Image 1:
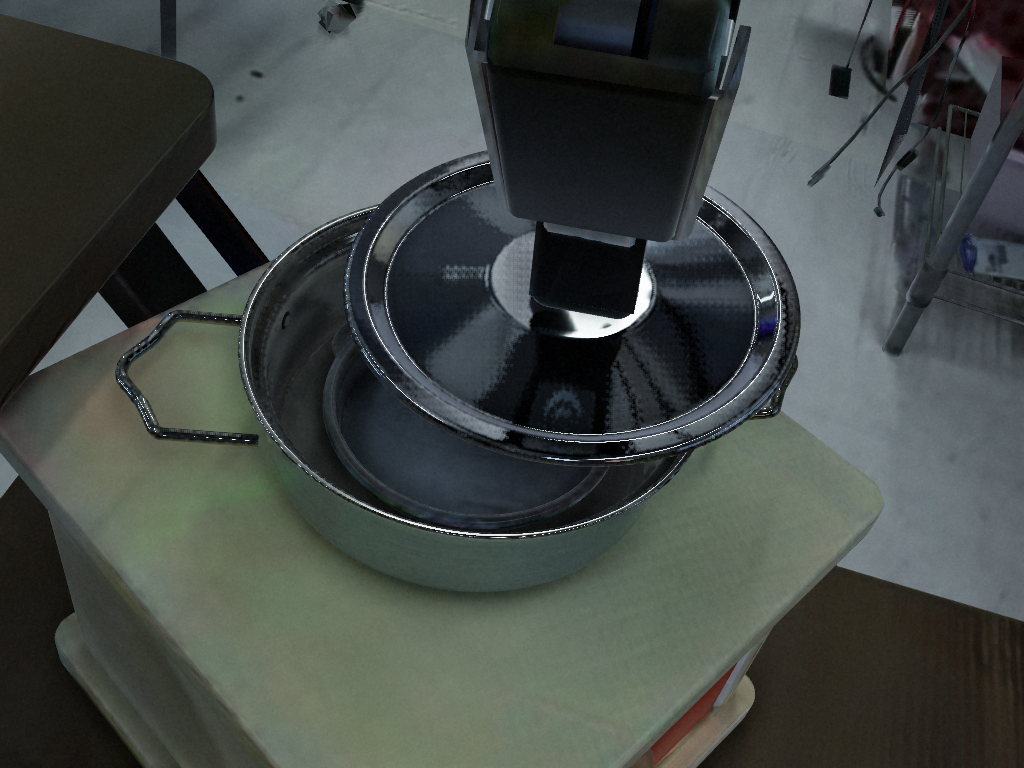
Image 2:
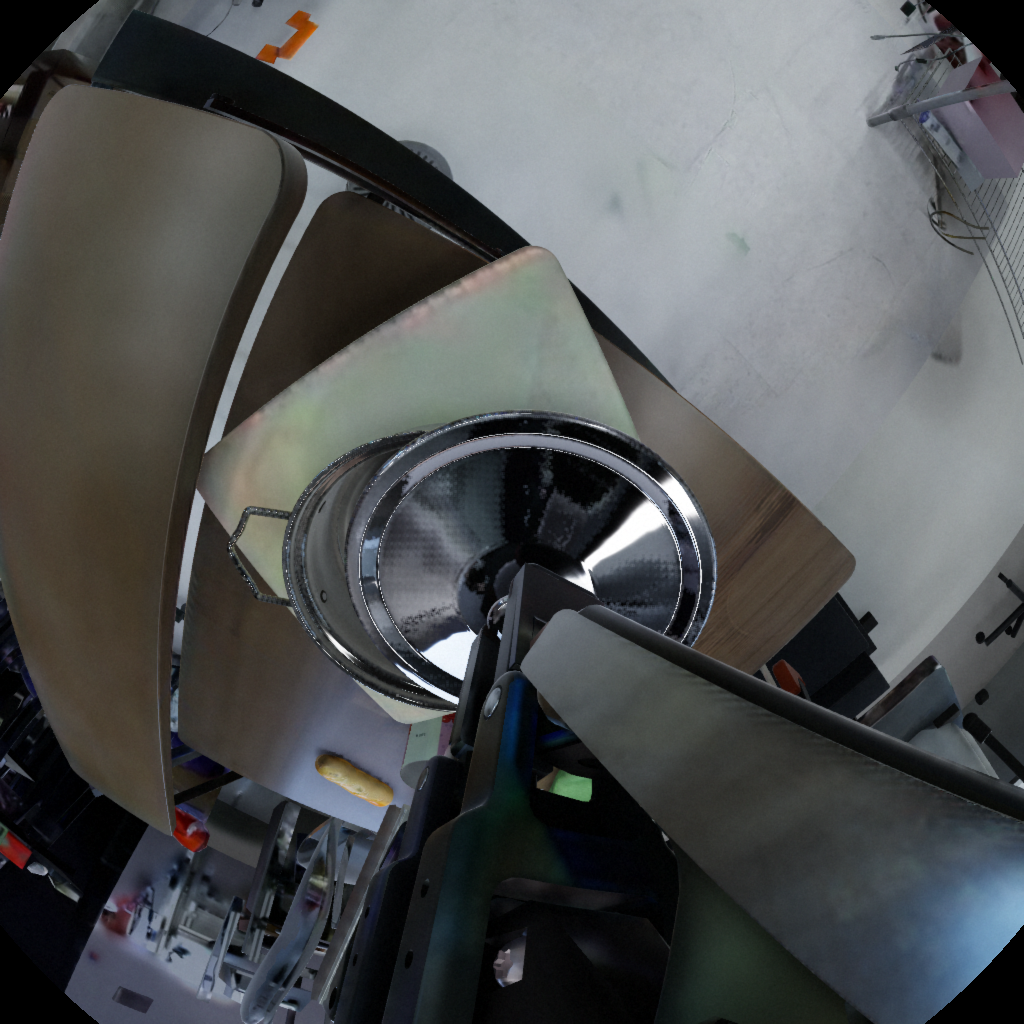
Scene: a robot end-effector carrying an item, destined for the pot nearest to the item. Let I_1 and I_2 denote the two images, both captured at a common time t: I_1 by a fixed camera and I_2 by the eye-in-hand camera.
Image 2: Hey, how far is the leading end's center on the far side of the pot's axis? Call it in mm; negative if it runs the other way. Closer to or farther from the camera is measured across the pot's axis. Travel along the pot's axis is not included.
-9.3
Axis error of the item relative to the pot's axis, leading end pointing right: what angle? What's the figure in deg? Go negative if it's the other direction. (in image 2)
5
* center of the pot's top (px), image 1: (480, 343)
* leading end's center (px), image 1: (571, 292)
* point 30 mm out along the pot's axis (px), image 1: (499, 233)
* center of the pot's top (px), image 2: (446, 603)
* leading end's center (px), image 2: (527, 595)
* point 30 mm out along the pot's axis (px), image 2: (431, 683)
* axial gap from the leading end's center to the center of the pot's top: 5.1 mm
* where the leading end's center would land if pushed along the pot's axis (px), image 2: (527, 584)
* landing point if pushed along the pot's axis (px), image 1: (567, 309)
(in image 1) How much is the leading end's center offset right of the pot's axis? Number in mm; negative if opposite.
16.9
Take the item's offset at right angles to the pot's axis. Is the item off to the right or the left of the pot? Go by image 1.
It's off to the right.
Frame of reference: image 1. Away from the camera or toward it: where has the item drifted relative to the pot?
Away from it
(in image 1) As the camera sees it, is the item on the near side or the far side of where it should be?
the far side
